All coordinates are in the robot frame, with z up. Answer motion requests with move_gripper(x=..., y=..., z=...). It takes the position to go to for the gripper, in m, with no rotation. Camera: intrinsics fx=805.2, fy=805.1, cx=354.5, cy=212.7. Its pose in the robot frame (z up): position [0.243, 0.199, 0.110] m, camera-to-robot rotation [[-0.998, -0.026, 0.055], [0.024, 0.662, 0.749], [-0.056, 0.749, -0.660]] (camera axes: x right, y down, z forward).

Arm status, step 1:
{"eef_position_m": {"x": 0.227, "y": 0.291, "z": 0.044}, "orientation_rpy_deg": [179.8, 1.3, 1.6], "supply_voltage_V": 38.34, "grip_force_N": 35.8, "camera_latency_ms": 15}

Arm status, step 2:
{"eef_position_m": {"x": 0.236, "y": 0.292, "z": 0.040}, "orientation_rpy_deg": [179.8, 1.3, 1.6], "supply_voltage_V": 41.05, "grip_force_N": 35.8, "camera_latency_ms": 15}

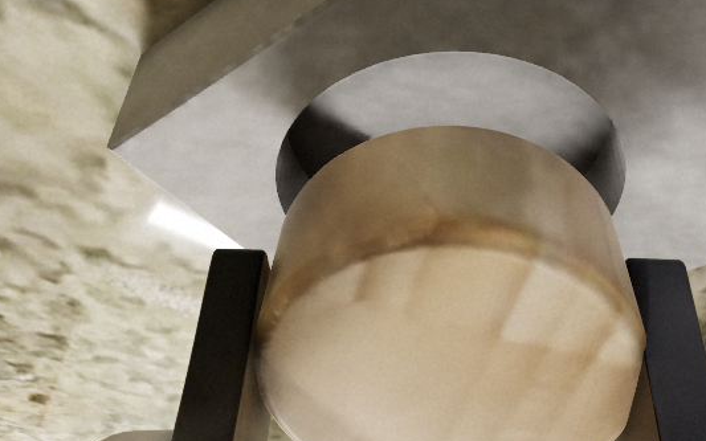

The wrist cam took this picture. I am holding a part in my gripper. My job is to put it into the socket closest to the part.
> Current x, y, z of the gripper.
{"x": 0.236, "y": 0.292, "z": 0.040}
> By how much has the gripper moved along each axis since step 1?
{"x": 0.009, "y": 0.001, "z": -0.004}
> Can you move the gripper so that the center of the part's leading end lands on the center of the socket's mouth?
move_gripper(x=0.236, y=0.289, z=0.027)
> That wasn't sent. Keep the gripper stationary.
move_gripper(x=0.236, y=0.292, z=0.040)
